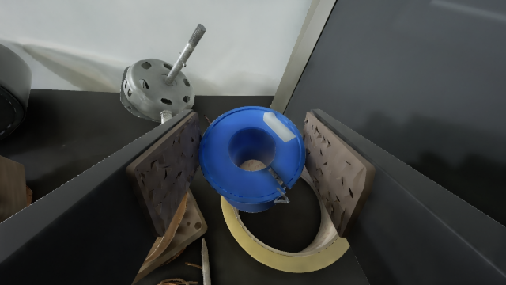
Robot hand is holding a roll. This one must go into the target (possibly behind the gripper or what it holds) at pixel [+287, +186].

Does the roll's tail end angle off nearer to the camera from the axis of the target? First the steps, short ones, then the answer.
Lower end at [252, 174]
30 mm back along its center line: [252, 158]
If it were straight, that would be at [252, 151]
The difference has a component of 6.3 px nearer to the camera
At about 1.58 px/mm, that's 6.3 / 1.58 = 4.0 mm
Its tail end leans asin(4.0 / 30) = 8° that way, so its lower end points further from the camera
So: yes
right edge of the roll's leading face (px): [287, 182]
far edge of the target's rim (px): [292, 143]
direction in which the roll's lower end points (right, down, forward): [0.01, 0.47, 0.88]
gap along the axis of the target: 8.1 mm
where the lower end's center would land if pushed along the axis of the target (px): [253, 179]
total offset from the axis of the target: 25.8 mm
